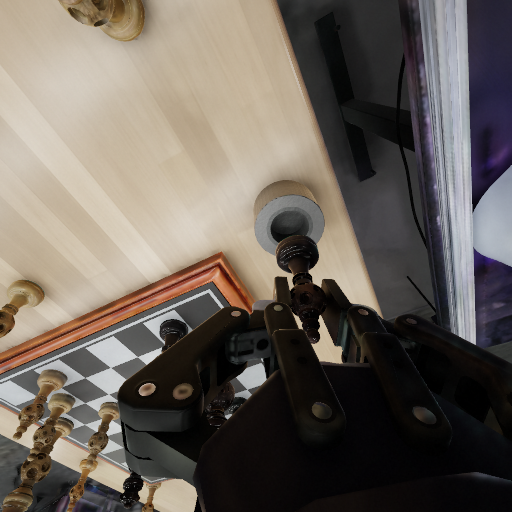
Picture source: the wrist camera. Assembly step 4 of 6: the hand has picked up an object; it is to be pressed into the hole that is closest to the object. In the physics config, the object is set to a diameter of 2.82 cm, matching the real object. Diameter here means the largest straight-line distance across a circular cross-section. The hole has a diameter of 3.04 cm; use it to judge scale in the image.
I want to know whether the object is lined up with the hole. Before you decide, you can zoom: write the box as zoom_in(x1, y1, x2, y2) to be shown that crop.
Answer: zoom_in(210, 170, 450, 410)
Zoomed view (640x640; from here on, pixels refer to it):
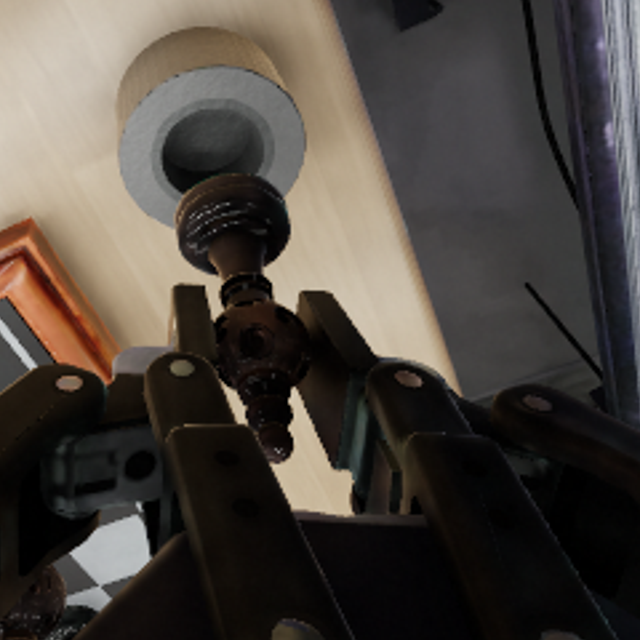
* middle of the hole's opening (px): [212, 155]
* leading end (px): [229, 214]
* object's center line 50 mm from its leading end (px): [261, 375]
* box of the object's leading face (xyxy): [173, 170, 284, 253]
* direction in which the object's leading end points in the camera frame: [-0.03, -0.67, 0.74]
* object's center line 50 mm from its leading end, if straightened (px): [268, 347]
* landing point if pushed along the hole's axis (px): [210, 149]
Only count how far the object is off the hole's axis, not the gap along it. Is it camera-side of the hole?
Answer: Yes.
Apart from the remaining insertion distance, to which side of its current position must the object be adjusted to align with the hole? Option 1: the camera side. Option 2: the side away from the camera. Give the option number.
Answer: 2
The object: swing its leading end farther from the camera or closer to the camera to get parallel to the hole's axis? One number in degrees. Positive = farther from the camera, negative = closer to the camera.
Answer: 9
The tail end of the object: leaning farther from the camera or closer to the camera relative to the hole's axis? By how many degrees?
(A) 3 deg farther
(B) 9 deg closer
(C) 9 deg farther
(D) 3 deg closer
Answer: C
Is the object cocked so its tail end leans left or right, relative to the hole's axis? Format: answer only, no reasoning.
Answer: left
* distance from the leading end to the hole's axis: 0.002 m
